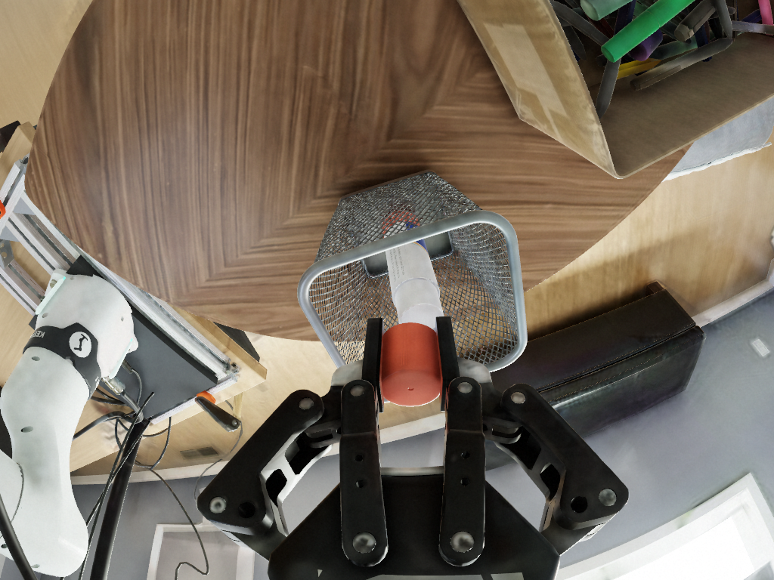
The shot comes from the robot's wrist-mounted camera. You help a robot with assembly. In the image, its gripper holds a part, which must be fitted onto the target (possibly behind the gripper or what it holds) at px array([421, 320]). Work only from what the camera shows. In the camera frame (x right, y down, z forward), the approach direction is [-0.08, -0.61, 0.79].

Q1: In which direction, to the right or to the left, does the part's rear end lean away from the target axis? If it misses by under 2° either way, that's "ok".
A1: Left
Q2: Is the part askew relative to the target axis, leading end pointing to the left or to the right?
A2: Right
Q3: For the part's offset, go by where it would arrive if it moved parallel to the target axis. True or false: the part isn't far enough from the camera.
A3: True
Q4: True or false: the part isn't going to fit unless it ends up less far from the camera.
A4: False
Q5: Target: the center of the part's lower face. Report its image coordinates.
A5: [410, 343]
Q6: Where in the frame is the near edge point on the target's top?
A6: [418, 303]
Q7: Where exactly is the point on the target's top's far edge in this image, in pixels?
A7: [424, 336]
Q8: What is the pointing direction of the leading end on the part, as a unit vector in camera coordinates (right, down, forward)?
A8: [0.03, -0.62, 0.79]
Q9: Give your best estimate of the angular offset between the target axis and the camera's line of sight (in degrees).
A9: 44
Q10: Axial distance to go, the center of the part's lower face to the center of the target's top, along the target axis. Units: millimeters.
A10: 20.4 mm
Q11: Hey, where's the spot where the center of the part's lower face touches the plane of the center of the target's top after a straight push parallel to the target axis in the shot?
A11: [404, 313]
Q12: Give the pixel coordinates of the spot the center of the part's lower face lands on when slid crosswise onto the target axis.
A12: [428, 350]
